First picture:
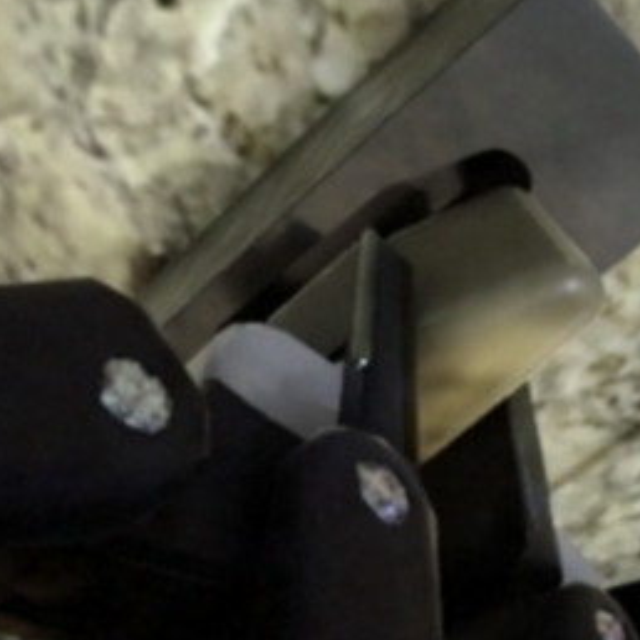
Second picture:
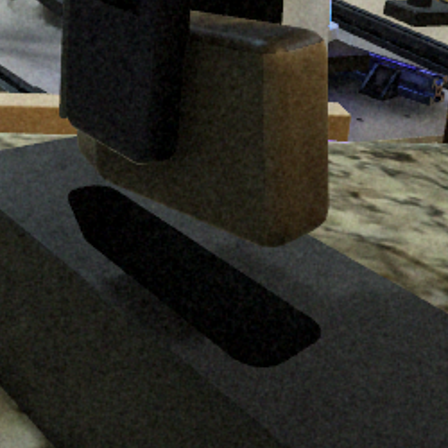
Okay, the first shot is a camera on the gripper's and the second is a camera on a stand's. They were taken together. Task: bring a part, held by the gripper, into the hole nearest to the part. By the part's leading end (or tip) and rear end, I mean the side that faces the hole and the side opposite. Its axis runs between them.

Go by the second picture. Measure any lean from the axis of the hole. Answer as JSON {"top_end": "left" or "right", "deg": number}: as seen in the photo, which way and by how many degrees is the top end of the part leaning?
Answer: {"top_end": "left", "deg": 7}
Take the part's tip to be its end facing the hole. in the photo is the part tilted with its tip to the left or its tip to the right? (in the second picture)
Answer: right
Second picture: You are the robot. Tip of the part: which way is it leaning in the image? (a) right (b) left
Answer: a
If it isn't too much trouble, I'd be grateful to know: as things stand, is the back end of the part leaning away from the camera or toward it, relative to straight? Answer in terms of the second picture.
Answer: Away
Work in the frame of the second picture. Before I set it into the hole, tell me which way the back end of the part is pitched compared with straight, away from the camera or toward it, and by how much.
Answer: Away from the camera by 6°
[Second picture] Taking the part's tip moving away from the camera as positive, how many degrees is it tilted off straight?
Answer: -6°
